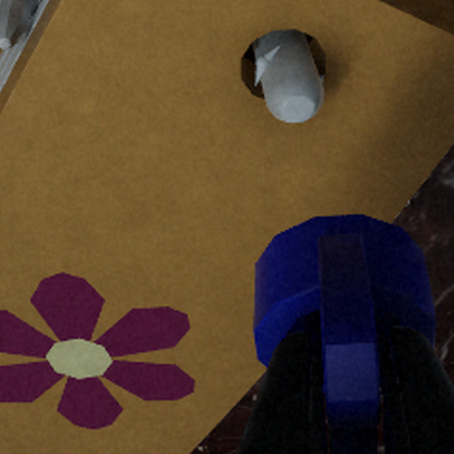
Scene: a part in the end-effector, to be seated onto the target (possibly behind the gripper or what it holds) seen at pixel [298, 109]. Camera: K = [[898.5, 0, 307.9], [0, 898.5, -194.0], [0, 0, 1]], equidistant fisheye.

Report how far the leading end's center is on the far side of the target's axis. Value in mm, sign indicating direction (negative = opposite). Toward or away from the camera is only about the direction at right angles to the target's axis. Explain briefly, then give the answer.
Leading end at (340, 271), target at (298, 109)
Gap along the axis ≈ 32.1 mm
Pushed straight on, it lands at (298, 129)
Its miss has a component of 19.1 px farther from the camera
Scale that way ≈ 5.11 px/mm
Offset = 19.1 / 5.11 = 3.7 mm
Answer: 3.7
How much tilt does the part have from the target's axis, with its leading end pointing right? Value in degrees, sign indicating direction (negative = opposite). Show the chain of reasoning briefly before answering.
Leading end at (340, 271)
20 mm back along its center line: (349, 393)
If it were straight, that would be at (376, 390)
The difference has a component of 26.9 px left
At about 9.11 px/mm, that's 26.9 / 9.11 = 3.0 mm
Its back end leans asin(3.0 / 20) = 9° that way, so its leading end points right
Answer: 9
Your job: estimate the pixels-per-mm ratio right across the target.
6.5
